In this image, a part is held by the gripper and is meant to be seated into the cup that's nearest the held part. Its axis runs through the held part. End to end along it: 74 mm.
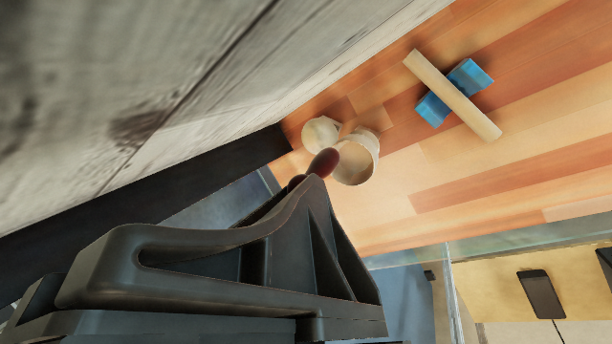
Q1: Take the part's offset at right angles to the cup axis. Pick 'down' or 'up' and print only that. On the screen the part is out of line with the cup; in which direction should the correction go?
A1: down

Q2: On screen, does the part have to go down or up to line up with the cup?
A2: Down

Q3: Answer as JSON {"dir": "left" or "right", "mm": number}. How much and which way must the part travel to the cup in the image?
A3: {"dir": "right", "mm": 11.3}

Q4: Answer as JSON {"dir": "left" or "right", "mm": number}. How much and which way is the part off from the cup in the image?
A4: {"dir": "left", "mm": 11.3}

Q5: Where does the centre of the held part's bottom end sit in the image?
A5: [330, 156]

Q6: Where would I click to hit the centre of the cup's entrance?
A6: [349, 164]

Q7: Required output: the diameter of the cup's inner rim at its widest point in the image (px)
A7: 47

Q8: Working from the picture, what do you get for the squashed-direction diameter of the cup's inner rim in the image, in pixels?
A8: 43

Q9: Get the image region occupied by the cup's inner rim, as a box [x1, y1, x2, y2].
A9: [326, 141, 373, 185]

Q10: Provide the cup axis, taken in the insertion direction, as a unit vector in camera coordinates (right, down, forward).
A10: [0.39, -0.38, 0.83]

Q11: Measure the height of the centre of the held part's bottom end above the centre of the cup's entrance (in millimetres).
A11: 24.6

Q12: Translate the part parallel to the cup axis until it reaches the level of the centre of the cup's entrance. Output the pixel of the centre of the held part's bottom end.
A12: [338, 147]

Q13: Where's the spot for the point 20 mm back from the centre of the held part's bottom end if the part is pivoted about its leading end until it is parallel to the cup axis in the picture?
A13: [322, 164]
